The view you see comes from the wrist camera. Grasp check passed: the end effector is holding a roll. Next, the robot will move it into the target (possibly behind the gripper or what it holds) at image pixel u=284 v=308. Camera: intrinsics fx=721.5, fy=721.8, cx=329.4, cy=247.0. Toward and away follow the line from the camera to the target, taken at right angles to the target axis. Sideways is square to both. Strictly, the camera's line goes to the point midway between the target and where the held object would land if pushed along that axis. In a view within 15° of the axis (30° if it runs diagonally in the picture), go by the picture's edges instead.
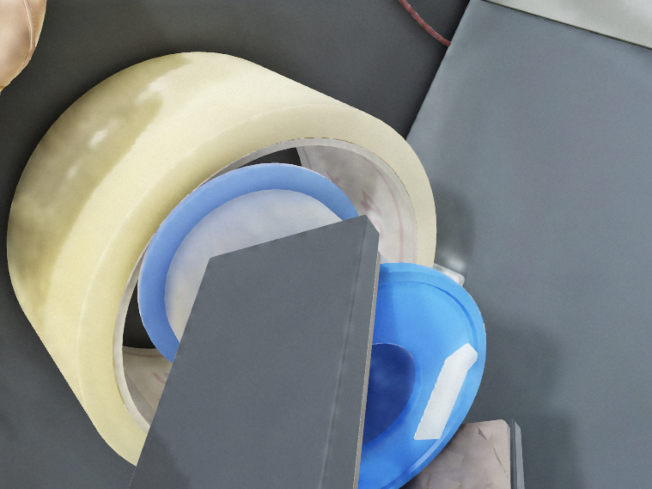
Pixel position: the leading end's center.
(256, 274)
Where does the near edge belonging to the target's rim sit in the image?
(176, 214)
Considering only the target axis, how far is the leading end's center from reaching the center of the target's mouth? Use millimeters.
7.5 mm
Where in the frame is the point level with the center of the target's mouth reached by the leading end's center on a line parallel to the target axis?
(238, 259)
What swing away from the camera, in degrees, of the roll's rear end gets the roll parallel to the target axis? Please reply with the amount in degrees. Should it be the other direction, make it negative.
5
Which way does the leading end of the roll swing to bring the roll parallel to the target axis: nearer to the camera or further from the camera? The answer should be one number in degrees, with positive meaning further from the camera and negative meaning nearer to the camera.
-5
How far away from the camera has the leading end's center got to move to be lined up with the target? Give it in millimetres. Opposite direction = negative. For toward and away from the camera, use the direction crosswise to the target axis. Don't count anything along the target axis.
20.4
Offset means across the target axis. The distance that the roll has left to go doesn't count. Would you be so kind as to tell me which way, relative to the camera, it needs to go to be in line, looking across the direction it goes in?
Away from the camera
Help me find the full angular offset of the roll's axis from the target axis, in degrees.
8 degrees
